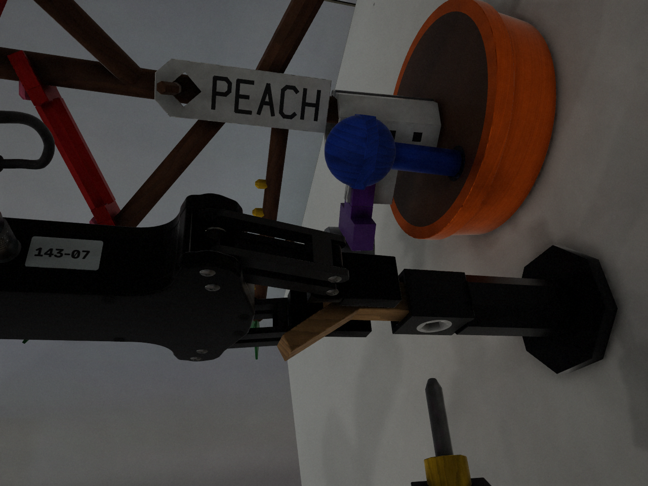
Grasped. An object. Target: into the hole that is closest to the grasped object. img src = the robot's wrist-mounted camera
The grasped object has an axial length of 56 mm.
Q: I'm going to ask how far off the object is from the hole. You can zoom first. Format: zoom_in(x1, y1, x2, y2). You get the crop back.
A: zoom_in(320, 266, 540, 486)
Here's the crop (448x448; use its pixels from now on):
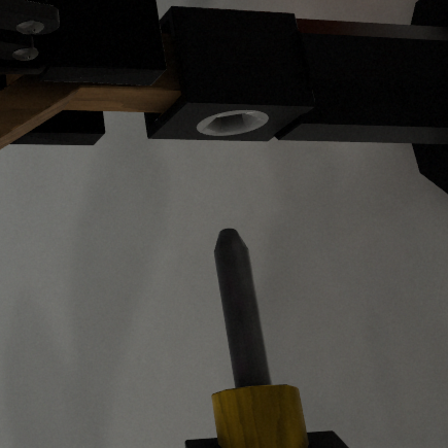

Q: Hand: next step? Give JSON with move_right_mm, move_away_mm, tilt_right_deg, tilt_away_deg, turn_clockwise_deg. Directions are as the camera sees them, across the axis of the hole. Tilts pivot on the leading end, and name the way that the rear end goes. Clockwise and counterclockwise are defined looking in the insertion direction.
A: {"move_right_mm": 4.5, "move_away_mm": -2.9, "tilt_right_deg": 1, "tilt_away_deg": 0, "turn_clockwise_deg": 0}

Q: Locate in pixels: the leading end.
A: (227, 229)

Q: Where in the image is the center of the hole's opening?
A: (232, 123)

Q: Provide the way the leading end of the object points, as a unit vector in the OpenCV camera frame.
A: [-0.06, -0.86, 0.50]

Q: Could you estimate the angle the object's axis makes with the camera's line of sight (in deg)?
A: 76°

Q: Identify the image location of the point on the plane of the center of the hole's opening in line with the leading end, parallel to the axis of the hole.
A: (210, 131)

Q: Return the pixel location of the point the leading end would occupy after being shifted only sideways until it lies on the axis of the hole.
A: (251, 222)
